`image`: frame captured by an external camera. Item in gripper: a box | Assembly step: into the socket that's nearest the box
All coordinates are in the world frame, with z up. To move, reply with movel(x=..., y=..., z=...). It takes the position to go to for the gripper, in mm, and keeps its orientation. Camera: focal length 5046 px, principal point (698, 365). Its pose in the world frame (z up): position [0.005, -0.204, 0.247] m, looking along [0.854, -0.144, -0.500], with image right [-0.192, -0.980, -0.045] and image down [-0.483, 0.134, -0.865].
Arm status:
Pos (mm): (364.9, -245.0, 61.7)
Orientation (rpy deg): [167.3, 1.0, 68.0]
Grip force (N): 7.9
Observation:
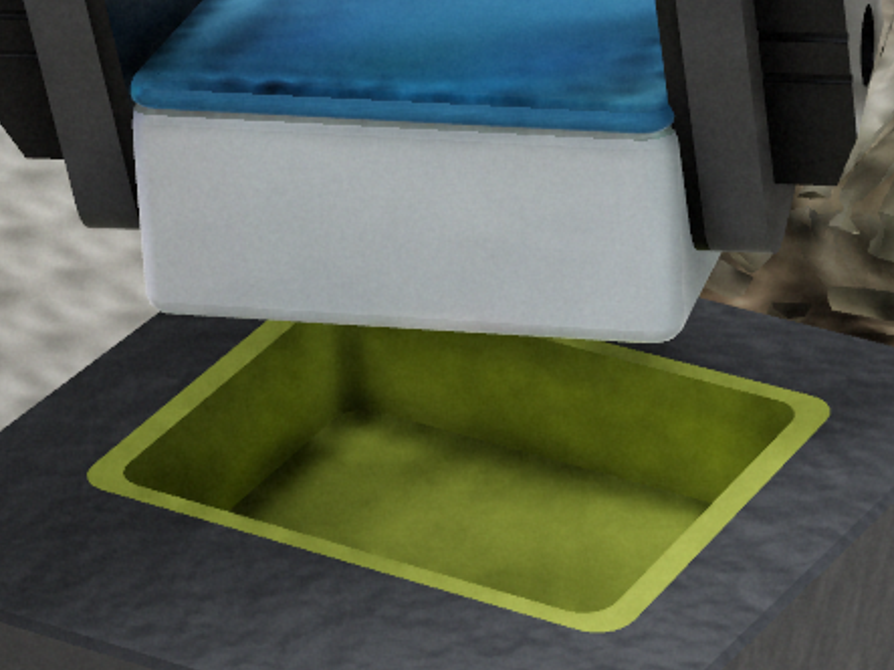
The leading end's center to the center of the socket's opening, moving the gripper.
movel(x=361.6, y=-244.0, z=46.3)
